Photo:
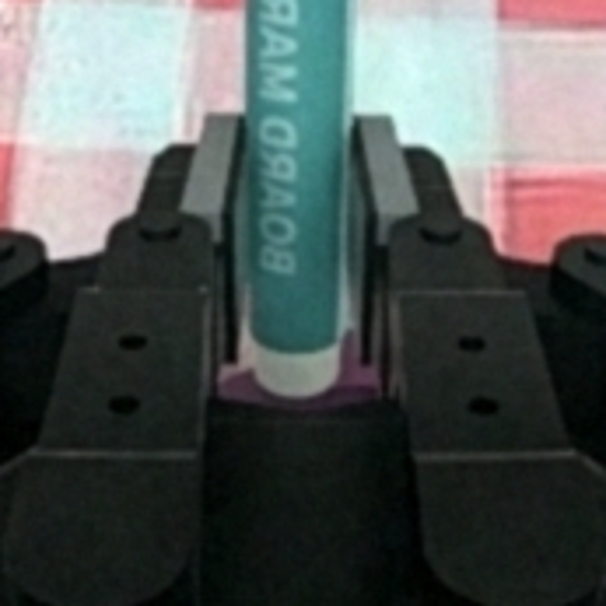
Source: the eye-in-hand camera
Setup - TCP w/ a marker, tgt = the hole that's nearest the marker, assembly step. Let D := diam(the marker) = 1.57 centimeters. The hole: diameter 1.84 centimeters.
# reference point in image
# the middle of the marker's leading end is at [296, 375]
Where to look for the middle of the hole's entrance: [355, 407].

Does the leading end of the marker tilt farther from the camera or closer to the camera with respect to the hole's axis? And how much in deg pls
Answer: farther, 13°
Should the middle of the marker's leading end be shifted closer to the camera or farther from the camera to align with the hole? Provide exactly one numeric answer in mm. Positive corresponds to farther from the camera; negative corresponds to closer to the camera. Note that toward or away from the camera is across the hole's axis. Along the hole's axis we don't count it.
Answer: -2.1
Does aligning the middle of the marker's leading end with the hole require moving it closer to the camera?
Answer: yes
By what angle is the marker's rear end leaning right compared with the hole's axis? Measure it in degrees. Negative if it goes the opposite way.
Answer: 0
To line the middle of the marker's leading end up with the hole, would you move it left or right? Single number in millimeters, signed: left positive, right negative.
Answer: -10.0
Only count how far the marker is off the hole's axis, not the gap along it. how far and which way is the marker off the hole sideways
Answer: 10.0 mm left
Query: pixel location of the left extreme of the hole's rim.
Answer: [300, 406]
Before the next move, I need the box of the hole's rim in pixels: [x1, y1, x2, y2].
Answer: [300, 384, 411, 432]
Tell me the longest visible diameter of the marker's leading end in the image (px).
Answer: 84 px
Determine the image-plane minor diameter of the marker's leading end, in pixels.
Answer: 50 px
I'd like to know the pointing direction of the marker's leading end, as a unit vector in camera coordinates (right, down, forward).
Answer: [-0.03, 0.94, 0.35]
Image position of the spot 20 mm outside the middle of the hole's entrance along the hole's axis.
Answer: [358, 295]
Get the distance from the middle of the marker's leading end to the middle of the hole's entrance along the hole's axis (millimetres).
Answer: 4.9 mm
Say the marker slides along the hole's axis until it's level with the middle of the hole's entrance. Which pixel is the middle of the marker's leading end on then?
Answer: [296, 401]
